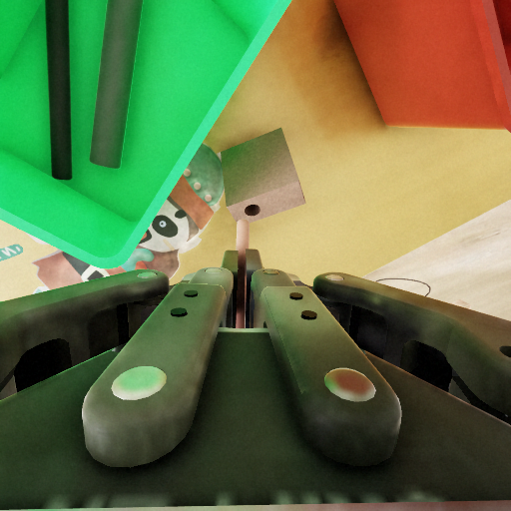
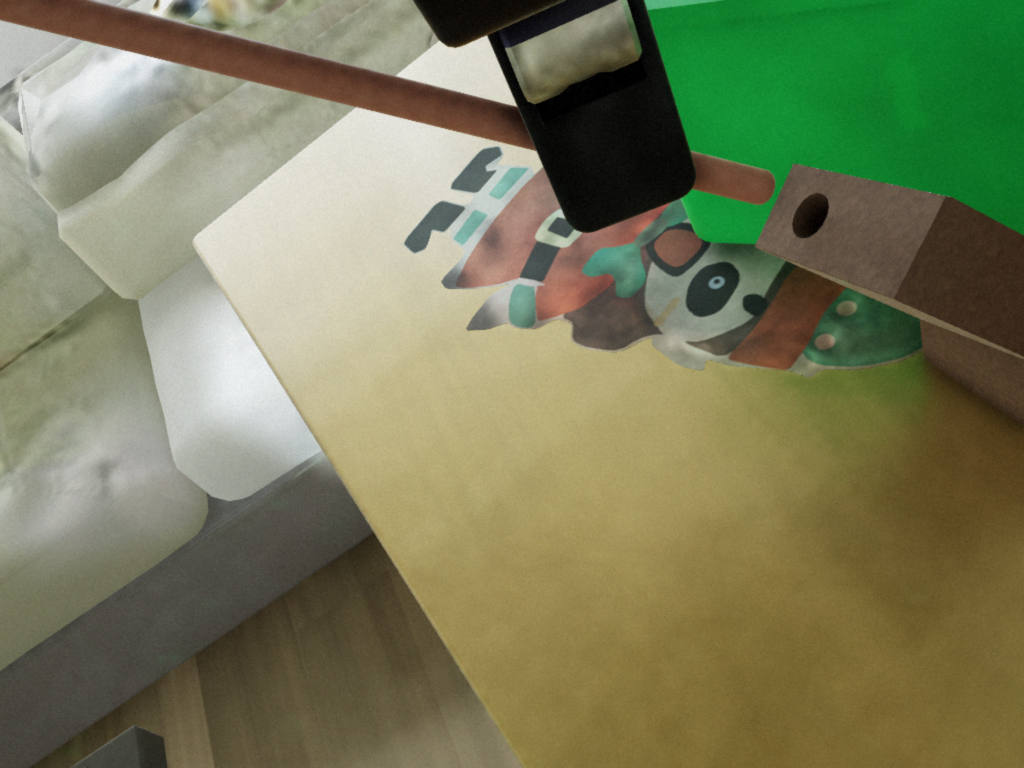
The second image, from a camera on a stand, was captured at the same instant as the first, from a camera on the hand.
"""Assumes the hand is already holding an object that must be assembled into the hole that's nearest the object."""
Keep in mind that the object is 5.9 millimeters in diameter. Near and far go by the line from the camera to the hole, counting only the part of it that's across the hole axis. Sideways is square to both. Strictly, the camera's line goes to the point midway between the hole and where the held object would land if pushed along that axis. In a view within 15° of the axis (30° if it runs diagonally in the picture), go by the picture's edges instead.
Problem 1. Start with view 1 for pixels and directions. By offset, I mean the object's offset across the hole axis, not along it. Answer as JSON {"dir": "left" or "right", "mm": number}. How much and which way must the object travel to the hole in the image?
{"dir": "right", "mm": 5.1}

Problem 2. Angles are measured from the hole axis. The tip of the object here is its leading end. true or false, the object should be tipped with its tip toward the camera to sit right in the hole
false

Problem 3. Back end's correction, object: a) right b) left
a
